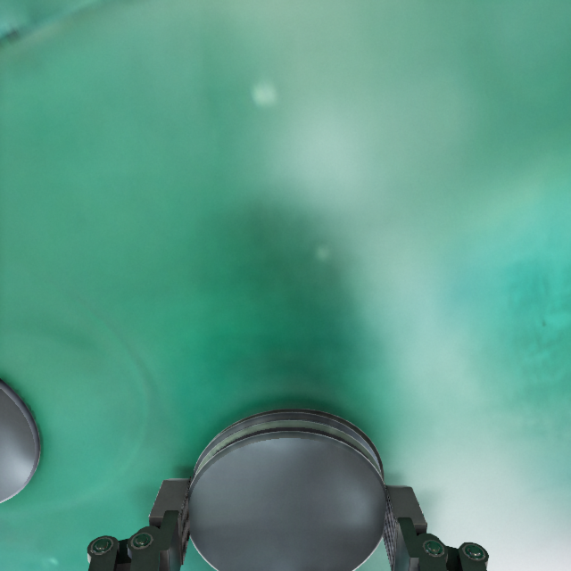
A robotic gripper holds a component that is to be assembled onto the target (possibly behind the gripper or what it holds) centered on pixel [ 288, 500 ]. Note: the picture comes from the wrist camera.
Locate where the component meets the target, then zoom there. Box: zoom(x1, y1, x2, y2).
zoom(140, 251, 460, 571)
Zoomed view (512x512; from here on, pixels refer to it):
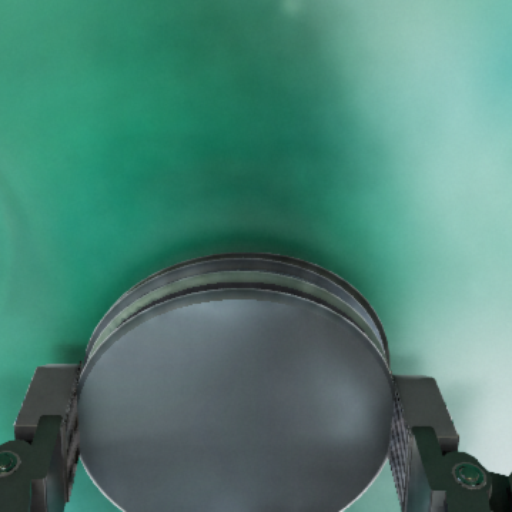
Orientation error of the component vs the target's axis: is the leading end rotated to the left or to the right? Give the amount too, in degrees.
0 degrees
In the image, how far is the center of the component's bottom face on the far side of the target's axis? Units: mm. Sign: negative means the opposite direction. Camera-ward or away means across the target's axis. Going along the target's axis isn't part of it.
-3
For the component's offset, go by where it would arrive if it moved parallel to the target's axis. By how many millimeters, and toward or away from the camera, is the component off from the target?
3 mm toward the camera.
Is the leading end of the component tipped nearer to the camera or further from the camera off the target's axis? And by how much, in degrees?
further, 3 degrees
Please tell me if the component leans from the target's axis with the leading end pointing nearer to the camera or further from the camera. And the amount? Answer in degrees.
further, 3 degrees
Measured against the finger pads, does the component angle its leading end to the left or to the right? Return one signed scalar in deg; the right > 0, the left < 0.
-1
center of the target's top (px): [237, 399]
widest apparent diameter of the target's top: 309 px
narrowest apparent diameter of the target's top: 224 px
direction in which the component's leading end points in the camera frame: [-0.02, -0.37, 0.93]
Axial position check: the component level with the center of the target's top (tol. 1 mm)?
no
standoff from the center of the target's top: 7 mm
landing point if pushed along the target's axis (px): [234, 389]
